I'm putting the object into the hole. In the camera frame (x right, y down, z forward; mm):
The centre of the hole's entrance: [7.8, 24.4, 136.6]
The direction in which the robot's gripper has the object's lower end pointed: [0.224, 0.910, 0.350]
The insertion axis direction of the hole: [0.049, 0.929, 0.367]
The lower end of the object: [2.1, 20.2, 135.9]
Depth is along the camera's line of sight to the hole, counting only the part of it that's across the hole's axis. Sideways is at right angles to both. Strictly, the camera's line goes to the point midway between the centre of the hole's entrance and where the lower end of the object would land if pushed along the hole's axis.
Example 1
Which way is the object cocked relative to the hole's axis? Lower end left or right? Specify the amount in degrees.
right, 10.1°

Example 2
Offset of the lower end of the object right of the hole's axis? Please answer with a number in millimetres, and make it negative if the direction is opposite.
-5

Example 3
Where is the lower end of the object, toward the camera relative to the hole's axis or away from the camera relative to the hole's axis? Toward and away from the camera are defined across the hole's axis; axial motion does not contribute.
away

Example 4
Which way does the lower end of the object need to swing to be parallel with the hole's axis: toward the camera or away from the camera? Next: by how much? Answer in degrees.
away, 0.4°
